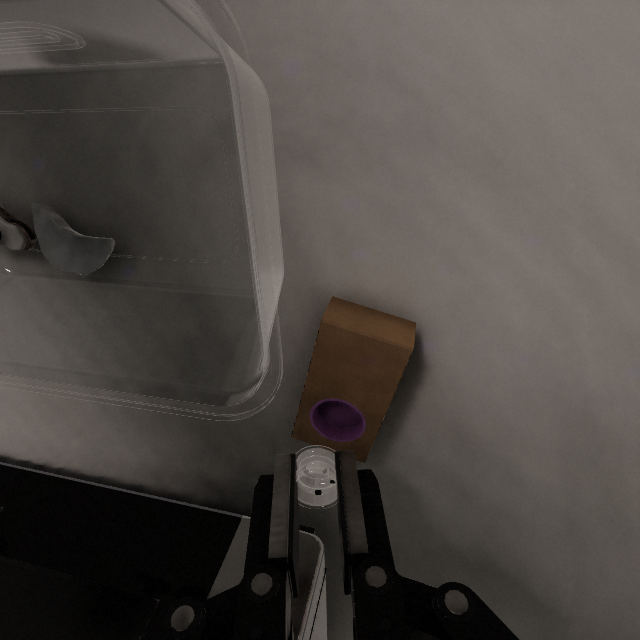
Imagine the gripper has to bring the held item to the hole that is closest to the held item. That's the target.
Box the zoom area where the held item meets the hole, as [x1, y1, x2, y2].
[230, 350, 400, 520]
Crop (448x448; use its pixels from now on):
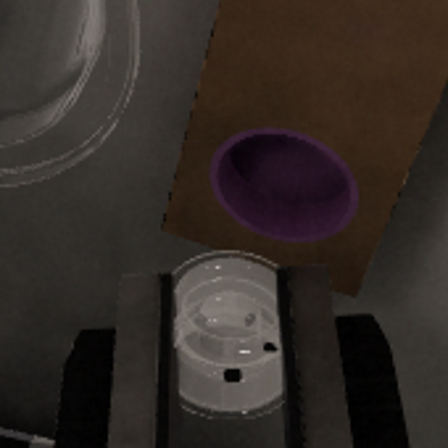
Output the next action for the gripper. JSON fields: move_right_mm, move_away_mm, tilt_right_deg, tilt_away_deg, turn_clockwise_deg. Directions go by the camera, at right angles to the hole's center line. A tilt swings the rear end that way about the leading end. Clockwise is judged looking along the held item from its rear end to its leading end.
{"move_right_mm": 2.3, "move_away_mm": 3.0, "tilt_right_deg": -10, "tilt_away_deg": 6, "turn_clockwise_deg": 0}
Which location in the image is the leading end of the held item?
(232, 299)
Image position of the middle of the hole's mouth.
(282, 186)
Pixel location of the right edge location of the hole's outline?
(348, 208)
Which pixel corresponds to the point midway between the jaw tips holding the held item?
(229, 319)
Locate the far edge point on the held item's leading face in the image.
(218, 349)
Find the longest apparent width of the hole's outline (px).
137
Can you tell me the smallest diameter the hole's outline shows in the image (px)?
98
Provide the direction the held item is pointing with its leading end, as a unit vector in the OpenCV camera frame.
[0.05, -0.46, 0.89]
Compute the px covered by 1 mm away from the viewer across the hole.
4.6
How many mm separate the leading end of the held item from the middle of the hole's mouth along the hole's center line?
25.9 mm
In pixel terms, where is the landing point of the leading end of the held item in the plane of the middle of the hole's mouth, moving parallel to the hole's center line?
(272, 169)
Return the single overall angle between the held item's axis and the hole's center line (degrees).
12
